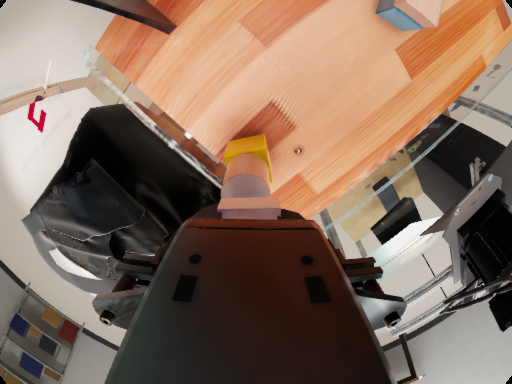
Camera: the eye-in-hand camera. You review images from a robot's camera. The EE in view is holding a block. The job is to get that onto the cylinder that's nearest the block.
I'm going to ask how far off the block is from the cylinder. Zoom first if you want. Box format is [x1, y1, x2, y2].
[180, 140, 320, 280]
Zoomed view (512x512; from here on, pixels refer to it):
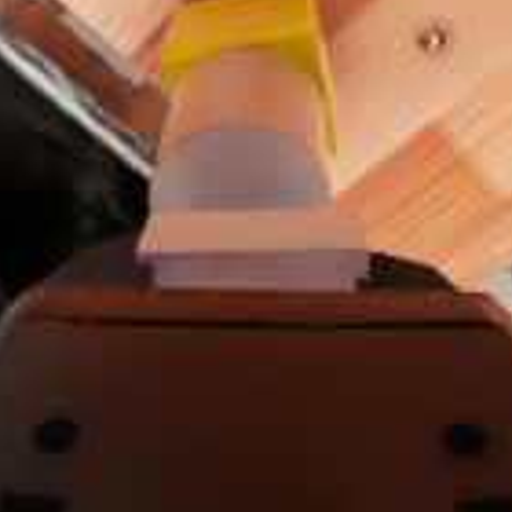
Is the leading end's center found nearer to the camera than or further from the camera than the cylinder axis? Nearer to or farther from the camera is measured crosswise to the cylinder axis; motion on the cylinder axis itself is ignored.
Further
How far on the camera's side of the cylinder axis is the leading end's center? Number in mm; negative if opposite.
-7.6
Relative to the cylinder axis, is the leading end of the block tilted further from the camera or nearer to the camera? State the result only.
Further
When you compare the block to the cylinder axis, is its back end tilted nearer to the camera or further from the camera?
Nearer
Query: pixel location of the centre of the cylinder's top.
(239, 206)
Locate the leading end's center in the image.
(256, 301)
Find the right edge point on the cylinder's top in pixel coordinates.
(332, 212)
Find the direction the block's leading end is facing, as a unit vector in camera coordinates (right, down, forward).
[-0.01, -0.33, 0.94]
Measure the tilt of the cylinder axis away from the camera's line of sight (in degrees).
33.3 degrees
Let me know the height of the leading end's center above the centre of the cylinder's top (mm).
13.6 mm
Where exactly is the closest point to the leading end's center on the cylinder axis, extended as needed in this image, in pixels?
(234, 258)
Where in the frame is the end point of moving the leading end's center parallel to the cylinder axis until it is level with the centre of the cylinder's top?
(259, 247)
